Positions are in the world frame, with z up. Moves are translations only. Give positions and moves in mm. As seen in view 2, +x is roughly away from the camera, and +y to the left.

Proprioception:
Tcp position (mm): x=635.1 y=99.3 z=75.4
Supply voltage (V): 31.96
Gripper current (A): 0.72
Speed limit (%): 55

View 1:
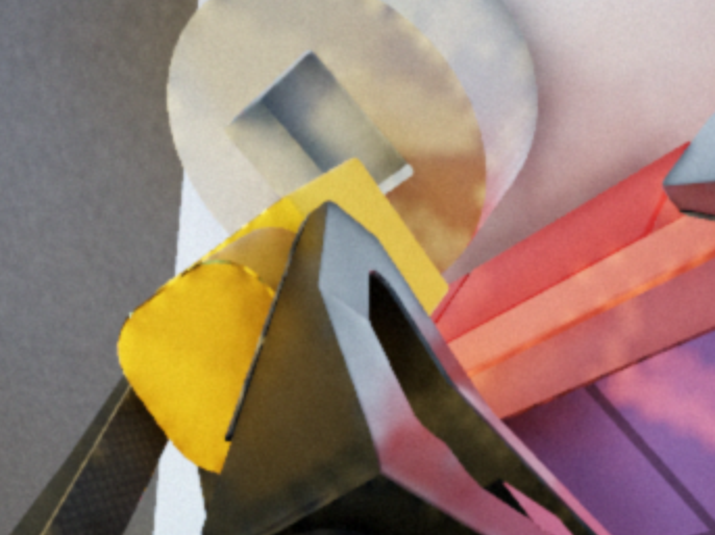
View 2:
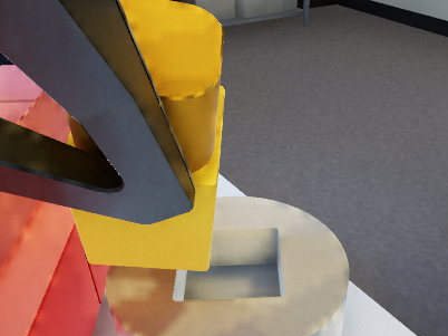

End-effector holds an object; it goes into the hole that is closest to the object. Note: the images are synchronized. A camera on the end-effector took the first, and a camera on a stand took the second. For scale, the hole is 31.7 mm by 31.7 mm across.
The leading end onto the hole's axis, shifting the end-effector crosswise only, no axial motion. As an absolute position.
x=636.1 y=79.7 z=75.4

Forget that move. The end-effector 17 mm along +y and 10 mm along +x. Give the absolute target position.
x=645.1 y=116.3 z=75.4
